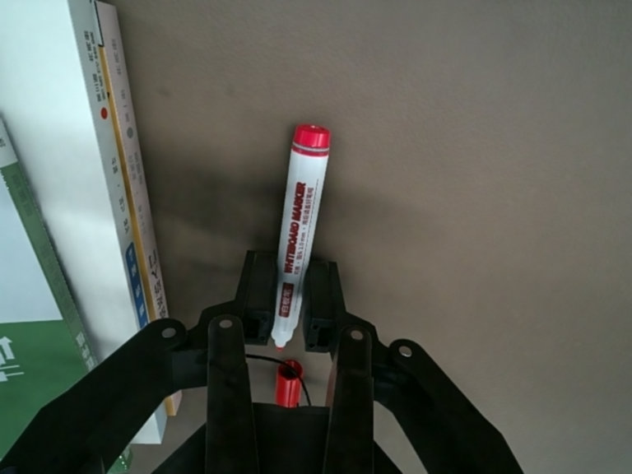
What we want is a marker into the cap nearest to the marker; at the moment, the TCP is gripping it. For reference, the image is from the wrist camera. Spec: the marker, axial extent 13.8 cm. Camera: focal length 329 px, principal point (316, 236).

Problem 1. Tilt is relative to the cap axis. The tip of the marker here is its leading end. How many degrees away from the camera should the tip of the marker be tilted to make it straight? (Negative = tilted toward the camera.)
-2°
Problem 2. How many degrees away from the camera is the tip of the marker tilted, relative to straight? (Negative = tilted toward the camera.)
2°
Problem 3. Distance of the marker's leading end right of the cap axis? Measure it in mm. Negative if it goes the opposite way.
-8.0
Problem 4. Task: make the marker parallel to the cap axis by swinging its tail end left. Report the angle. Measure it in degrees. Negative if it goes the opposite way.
4
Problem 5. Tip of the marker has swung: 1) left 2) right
1
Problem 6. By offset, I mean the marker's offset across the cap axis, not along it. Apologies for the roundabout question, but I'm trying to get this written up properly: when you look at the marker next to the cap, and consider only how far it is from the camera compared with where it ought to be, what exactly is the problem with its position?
It's too far from the camera
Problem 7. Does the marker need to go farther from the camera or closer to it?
Closer to the camera, by 2.3 mm.
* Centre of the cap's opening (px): (290, 369)
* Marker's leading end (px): (279, 349)
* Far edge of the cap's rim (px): (290, 361)
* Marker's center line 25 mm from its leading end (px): (283, 320)
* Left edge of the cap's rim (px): (279, 369)
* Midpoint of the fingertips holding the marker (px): (290, 273)
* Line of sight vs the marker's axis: 41°
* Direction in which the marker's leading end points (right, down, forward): [-0.16, 0.86, 0.49]
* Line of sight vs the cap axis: 40°
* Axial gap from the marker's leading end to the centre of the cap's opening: 14.9 mm
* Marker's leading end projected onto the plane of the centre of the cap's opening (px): (278, 366)
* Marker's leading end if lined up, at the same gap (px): (291, 353)
